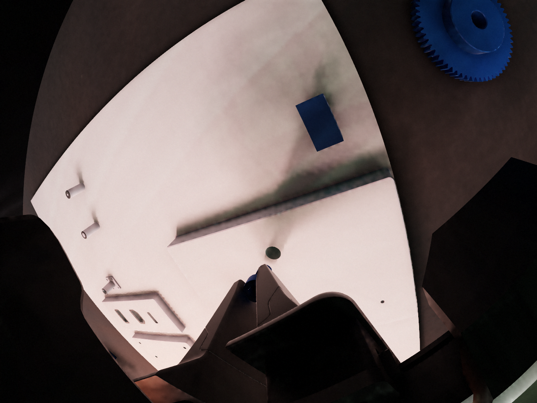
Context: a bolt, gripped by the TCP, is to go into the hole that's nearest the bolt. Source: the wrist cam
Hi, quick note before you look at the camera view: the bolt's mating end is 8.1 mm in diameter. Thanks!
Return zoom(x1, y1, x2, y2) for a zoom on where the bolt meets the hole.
zoom(210, 230, 310, 330)
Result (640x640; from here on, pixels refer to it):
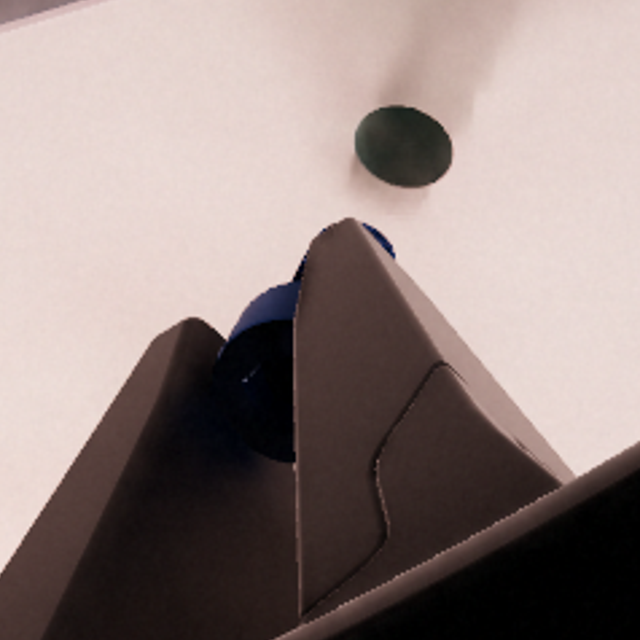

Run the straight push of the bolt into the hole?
Not yet. Swing the bolt's rear end 19° away from the camera, pivoting on its leading end. Shift the bolt 1 mm right and 10 mm toward the camera. Then slide it straight in.

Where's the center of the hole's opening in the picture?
(403, 148)

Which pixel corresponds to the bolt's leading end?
(352, 259)

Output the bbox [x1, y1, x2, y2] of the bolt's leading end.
[309, 218, 396, 300]

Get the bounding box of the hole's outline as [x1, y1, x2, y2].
[355, 107, 451, 187]

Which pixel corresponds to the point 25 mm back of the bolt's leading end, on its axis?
(300, 375)

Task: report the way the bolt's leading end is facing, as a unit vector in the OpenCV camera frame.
[0.15, -0.10, 0.98]

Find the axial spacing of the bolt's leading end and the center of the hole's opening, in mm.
6 mm

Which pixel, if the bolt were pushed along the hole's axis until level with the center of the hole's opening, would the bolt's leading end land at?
(367, 221)

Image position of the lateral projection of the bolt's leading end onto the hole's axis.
(388, 186)
